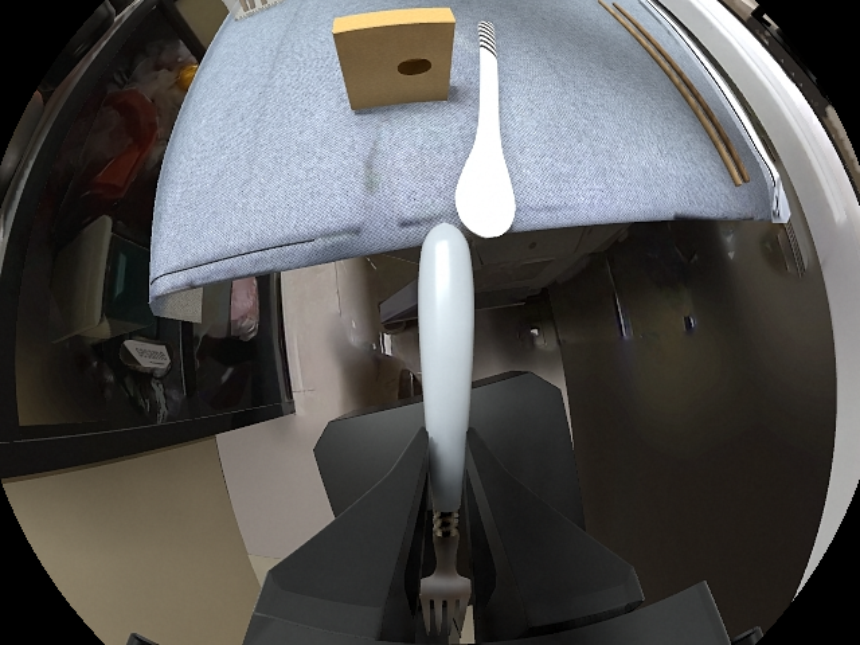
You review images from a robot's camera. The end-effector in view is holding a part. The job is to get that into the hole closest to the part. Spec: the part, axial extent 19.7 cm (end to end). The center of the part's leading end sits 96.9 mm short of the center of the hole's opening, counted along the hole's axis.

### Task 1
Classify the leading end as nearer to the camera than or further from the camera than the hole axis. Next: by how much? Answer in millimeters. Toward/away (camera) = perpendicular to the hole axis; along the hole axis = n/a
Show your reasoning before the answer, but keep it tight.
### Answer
Leading end at (444, 222), hole at (414, 66)
Gap along the axis ≈ 96.9 mm
Pushed straight in, it lands at (413, 53)
Its miss has a component of 13.8 px nearer to the camera
Scale that way ≈ 1.53 px/mm
Offset = 13.8 / 1.53 = 9.0 mm
=> Nearer, 9.0 mm
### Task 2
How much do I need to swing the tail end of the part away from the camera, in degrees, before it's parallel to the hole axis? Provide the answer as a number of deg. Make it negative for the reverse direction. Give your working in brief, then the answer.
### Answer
If it were straight, the part would be seen about 64° from end-on
It's seen about 75° from end-on
Its tail end leans 75 - 64 = 11° further from the camera, so its leading end points nearer to the camera
=> -11
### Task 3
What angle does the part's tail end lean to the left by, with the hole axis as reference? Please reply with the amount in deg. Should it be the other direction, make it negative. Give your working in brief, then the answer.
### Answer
Leading end at (444, 222)
50 mm back along its center line: (446, 380)
If it were straight, that would be at (468, 383)
The difference has a component of 21.8 px to the left
At about 3.29 px/mm, that's 21.8 / 3.29 = 6.6 mm
Its tail end leans asin(6.6 / 50) = 8° that way, so its leading end points to the right
=> 8
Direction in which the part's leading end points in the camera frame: [-0.01, -1.00, -0.05]
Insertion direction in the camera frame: [-0.13, -0.98, 0.14]
